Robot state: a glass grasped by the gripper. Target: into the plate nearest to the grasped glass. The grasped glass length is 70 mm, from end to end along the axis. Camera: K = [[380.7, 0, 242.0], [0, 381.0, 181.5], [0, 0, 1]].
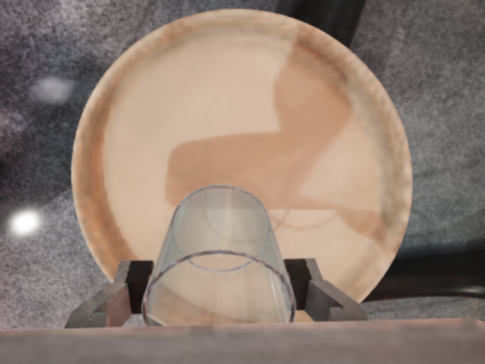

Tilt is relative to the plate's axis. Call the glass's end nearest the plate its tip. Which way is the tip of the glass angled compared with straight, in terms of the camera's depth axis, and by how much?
Toward the camera, 10°
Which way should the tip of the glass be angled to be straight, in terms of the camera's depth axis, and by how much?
Away from the camera, 10°
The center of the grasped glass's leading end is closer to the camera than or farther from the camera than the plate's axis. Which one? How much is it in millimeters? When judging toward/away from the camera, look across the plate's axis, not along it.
14.8 mm farther
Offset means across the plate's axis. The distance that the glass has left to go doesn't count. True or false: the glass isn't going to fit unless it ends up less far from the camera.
True
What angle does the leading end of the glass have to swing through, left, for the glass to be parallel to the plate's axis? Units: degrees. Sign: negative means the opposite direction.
+1
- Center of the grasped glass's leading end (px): (221, 226)
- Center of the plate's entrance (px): (245, 196)
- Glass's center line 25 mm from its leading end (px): (220, 251)
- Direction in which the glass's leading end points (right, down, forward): [-0.04, -0.40, 0.92]
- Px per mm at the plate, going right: 1.7
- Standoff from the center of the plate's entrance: 5.1 mm
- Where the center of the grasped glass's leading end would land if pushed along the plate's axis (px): (221, 223)
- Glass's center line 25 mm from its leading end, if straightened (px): (220, 244)
